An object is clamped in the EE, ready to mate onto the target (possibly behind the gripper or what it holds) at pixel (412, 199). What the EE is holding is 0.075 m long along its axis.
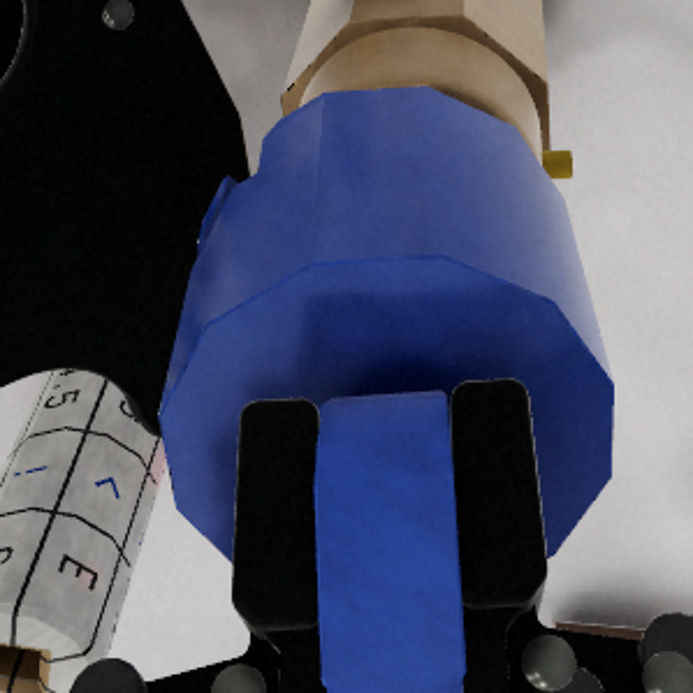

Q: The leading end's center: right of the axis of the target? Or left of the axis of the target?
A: left
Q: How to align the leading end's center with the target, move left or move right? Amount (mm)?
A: 2.6 mm right
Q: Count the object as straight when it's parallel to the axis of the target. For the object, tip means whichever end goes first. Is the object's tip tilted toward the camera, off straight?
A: No.
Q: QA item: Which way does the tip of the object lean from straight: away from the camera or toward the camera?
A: The tip leans 3° away from the camera.
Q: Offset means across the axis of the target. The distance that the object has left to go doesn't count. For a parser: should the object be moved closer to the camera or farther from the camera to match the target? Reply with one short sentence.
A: It should be moved farther from the camera.
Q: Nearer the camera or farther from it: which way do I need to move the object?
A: Farther from it.
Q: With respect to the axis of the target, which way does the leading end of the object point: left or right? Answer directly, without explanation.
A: left
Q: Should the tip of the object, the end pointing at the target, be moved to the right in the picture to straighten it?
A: Yes
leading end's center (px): (387, 250)
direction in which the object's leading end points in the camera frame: [-0.07, -0.48, 0.87]
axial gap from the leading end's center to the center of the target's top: 16.6 mm
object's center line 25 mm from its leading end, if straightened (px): (373, 366)
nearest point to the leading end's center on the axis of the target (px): (405, 262)
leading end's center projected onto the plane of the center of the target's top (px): (395, 187)
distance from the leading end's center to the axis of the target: 3.1 mm
